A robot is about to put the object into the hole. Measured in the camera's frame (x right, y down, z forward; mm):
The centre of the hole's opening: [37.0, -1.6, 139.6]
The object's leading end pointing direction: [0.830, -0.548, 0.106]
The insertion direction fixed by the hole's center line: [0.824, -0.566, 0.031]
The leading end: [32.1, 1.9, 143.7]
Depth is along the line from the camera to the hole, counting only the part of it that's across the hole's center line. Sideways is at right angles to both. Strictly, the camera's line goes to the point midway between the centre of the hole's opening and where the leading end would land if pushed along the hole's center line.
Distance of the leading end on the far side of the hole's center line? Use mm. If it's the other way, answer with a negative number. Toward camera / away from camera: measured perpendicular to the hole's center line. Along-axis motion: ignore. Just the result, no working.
+4.3

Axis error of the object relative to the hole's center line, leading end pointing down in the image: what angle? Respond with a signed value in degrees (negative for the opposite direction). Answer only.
+0.4

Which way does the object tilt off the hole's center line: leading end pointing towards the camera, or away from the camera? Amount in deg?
Away, 4.4 deg
